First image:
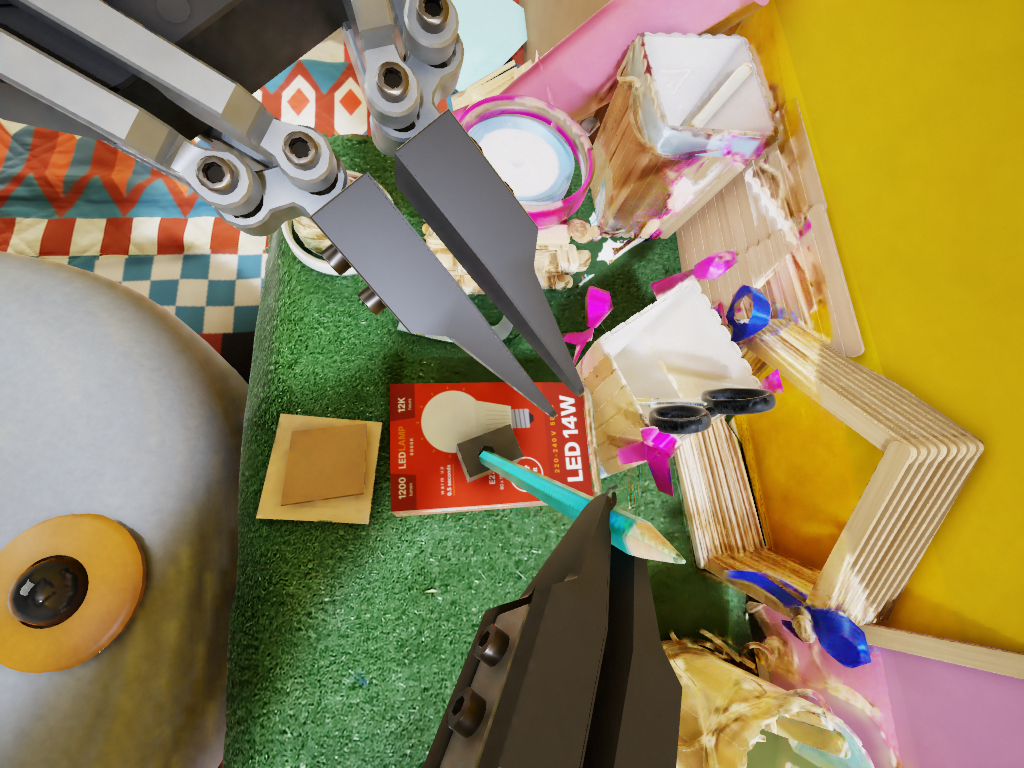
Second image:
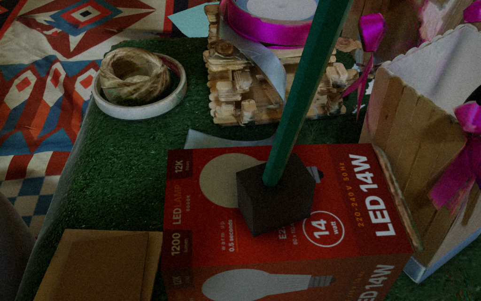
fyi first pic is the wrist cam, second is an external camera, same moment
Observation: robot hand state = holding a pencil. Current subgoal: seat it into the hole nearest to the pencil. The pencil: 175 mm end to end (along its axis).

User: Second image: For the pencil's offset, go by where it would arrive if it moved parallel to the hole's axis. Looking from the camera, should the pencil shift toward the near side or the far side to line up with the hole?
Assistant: Far side
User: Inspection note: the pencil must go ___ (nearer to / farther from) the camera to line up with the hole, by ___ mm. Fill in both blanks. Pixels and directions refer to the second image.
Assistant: Farther from, 2.3 mm
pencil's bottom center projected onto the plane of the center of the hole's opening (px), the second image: (270, 183)
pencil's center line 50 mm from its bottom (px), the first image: (508, 469)
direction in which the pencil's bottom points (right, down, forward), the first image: [-0.24, 0.05, 0.97]
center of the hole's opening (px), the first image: (486, 453)
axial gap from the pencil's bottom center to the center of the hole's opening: 2.6 mm
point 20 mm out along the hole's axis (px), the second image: (272, 149)
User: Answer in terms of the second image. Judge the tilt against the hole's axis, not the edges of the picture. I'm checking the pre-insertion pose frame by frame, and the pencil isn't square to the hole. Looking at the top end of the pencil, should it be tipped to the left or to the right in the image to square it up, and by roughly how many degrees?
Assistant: To the left, about 8°
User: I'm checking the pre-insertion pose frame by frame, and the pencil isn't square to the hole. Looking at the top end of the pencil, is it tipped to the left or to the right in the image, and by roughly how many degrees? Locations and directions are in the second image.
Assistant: To the right, about 8°
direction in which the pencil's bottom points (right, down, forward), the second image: [-0.09, 0.49, 0.86]
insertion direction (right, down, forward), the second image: [0.03, 0.68, 0.73]
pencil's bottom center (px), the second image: (270, 180)
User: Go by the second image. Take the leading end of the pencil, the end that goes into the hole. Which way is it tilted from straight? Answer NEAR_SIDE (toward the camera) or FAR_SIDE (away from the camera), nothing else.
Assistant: FAR_SIDE
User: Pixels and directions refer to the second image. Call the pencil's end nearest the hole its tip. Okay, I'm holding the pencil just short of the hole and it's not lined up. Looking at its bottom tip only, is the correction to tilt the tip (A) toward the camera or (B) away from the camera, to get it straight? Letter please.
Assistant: A
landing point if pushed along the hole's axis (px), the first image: (485, 458)
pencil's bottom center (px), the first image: (485, 457)
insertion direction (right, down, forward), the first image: [-0.12, 0.28, 0.95]
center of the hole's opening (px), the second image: (271, 179)
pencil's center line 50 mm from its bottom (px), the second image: (294, 115)
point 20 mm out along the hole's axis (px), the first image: (489, 448)
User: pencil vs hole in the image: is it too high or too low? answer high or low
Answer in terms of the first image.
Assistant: low
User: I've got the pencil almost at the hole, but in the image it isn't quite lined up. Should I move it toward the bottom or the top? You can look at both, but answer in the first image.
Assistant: top
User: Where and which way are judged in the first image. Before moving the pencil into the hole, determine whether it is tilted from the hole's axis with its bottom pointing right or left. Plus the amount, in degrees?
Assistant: left, 7°
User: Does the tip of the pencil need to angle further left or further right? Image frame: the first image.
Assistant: Further right
